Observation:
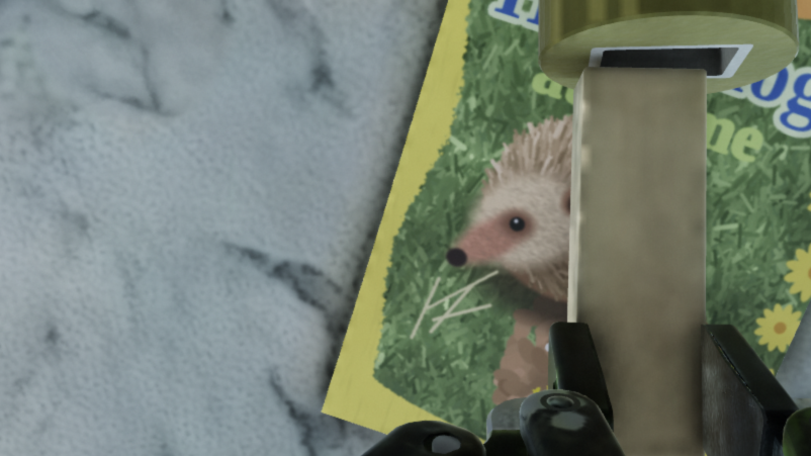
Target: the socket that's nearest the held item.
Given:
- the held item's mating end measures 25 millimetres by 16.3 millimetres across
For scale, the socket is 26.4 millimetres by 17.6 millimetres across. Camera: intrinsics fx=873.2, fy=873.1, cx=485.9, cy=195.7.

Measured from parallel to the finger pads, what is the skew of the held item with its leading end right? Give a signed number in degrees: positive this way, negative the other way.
0

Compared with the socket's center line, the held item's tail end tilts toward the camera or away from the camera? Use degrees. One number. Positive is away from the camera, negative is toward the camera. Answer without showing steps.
0

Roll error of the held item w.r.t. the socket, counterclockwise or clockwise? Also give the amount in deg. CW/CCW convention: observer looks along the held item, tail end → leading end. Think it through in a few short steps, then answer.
Across its leading end, its midline runs from (578, 76) to (696, 80)
Matched to the socket, that would run from (577, 78) to (697, 78)
So it's rolled about 6° clockwise
Answer: Clockwise, 6 degrees
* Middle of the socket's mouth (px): (665, 62)
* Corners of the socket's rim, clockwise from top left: (603, 48), (739, 47), (721, 75), (597, 76)
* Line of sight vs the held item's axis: 73 degrees
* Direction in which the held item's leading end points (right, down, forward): [0.02, -0.99, 0.17]
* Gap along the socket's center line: 2.4 mm
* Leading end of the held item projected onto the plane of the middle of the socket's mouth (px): (637, 67)
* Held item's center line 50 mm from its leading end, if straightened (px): (642, 321)
